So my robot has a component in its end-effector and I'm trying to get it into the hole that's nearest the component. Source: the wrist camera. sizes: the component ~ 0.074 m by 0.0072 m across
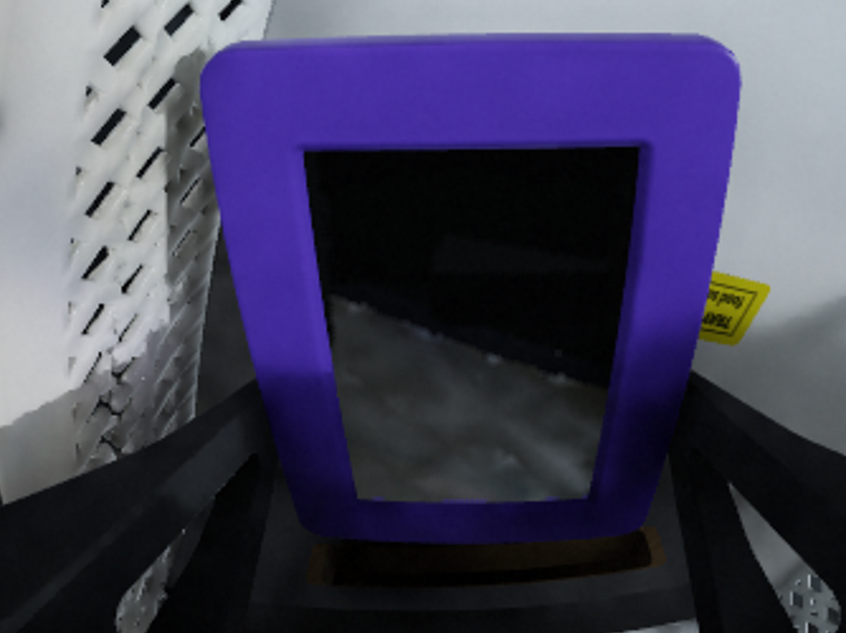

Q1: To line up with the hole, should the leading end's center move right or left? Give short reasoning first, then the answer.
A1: Leading end at (472, 532), hole at (487, 564)
Gap along the axis ≈ 17.3 mm
Pushed straight in, it lands at (473, 570)
Its miss has a component of 13.5 px left
Scale that way ≈ 4.26 px/mm
Offset = 13.5 / 4.26 = 3.2 mm
Final answer: Right
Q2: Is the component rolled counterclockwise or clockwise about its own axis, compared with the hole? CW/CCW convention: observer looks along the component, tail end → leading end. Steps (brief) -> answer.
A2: Across its leading end, its midline runs from (312, 525) to (632, 523)
Matched to the hole, that would run from (311, 530) to (631, 518)
So it's rolled about 2° clockwise
Final answer: Clockwise
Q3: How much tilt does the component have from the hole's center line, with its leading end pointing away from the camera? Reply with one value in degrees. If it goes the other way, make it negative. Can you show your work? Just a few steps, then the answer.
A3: If it were straight, the component would be seen about 34° from end-on
It's seen about 33° from end-on
Its tail end leans 34 - 33 = 1° toward the camera, so its leading end points away from the camera
Final answer: 1
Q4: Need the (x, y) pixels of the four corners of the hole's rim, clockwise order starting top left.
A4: (325, 545), (643, 528), (654, 565), (319, 583)
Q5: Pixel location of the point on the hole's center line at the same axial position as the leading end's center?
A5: (487, 526)
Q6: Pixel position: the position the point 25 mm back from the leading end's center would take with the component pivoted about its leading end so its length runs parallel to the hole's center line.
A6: (470, 463)
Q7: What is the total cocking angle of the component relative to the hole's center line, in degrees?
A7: 2
